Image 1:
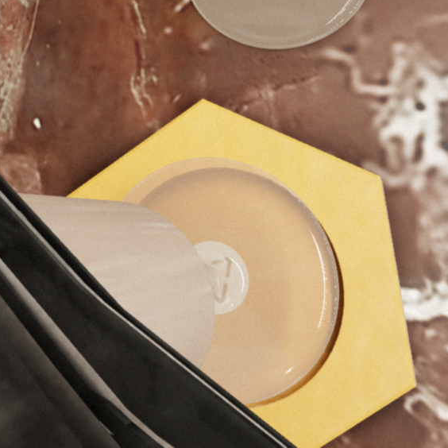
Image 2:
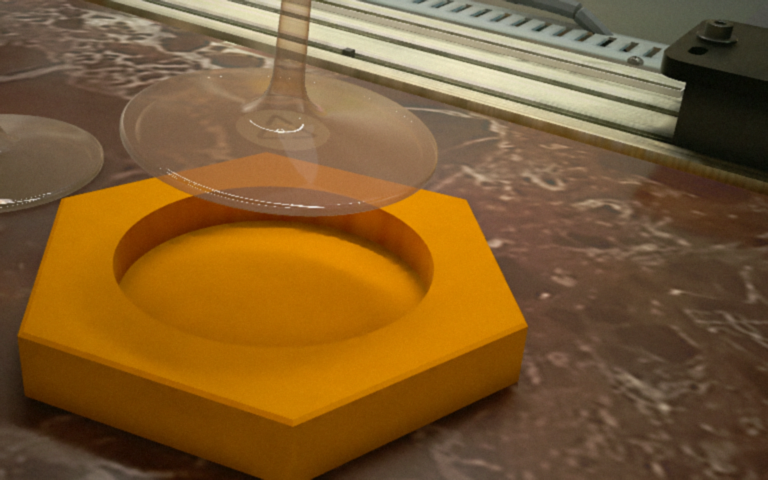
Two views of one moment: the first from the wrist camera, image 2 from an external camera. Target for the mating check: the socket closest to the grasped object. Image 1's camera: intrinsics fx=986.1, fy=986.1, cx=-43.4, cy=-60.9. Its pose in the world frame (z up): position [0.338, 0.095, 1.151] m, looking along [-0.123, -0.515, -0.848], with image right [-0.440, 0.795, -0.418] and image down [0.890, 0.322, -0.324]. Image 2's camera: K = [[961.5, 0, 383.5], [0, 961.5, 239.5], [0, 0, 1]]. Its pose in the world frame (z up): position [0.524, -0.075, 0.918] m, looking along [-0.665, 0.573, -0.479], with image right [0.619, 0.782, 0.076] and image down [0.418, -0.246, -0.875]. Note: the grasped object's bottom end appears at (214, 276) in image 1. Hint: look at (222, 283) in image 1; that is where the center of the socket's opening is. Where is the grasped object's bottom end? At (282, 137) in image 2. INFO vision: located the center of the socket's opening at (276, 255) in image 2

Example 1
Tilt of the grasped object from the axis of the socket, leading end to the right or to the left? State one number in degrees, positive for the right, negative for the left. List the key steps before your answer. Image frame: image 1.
Leading end at (214, 276)
50 mm back along its center line: (175, 286)
If it were straight, that would be at (176, 270)
The difference has a component of 1.9 px to the left
At about 3.86 px/mm, that's 1.9 / 3.86 = 0.5 mm
Its tail end leans asin(0.5 / 50) = 1° that way, so its leading end points to the right
Answer: 1

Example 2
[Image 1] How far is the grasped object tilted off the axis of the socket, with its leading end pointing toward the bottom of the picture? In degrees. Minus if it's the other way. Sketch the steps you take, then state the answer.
Leading end at (214, 276)
50 mm back along its center line: (175, 286)
If it were straight, that would be at (176, 270)
The difference has a component of 16.5 px toward the bottom of the picture
At about 4.11 px/mm, that's 16.5 / 4.11 = 4.0 mm
Its tail end leans asin(4.0 / 50) = 5° that way, so its leading end points toward the top of the picture
Answer: -5

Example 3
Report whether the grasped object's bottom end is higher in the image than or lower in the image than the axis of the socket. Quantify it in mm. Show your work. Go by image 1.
Leading end at (214, 276), socket at (222, 283)
Gap along the axis ≈ 28.7 mm
Pushed straight in, it lands at (231, 279)
Its miss has a component of 3.1 px toward the top of the picture
Scale that way ≈ 3.25 px/mm
Offset = 3.1 / 3.25 = 1.0 mm
Answer: higher, 1.0 mm

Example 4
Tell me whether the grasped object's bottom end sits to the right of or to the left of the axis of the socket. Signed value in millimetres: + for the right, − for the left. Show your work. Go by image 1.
Leading end at (214, 276), socket at (222, 283)
Gap along the axis ≈ 28.7 mm
Pushed straight in, it lands at (231, 279)
Its miss has a component of 9.7 px to the right
Scale that way ≈ 3.11 px/mm
Offset = 9.7 / 3.11 = 3.1 mm
Answer: 3.1
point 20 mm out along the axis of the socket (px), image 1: (210, 281)
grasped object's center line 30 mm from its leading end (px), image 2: (295, 7)
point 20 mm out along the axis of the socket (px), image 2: (278, 178)
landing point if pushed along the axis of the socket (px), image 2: (279, 248)
